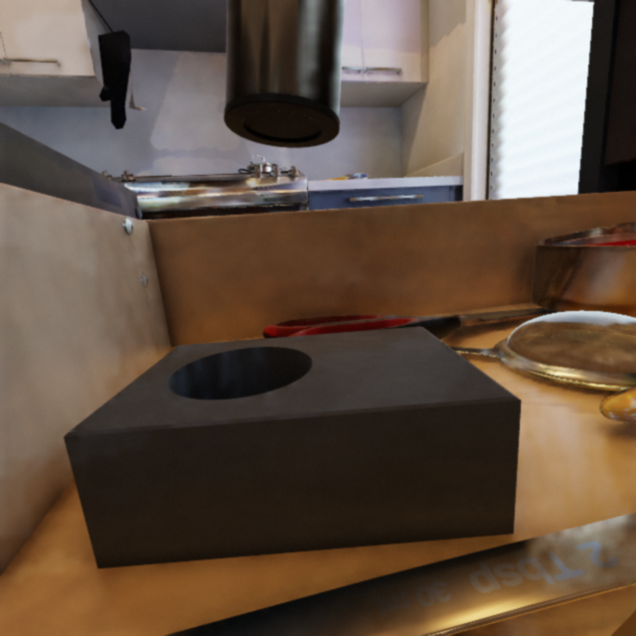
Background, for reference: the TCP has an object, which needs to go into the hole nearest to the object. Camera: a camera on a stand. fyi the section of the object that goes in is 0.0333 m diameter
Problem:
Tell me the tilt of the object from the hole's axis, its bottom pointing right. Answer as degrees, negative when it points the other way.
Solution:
-8
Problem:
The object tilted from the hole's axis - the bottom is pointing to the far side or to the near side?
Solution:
Near side
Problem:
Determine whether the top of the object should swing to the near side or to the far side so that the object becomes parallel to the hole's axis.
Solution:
Near side
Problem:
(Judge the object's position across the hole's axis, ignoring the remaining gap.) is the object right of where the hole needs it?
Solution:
yes
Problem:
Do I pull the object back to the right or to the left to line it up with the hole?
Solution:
left
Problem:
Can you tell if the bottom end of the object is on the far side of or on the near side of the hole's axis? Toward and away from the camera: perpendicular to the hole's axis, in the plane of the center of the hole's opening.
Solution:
Far side
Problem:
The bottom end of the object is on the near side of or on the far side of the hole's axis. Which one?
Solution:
Far side
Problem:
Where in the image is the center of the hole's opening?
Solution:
[243, 368]
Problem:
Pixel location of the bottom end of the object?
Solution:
[282, 128]
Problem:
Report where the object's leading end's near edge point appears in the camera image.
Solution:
[286, 102]
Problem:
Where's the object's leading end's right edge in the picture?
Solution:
[338, 134]
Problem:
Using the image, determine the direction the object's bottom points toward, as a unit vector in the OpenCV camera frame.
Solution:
[-0.05, 0.99, 0.15]
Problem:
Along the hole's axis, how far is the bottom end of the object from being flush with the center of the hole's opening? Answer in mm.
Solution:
65.7 mm
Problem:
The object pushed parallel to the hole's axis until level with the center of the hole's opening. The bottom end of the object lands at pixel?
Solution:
[301, 343]
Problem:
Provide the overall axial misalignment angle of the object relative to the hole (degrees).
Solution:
8 degrees
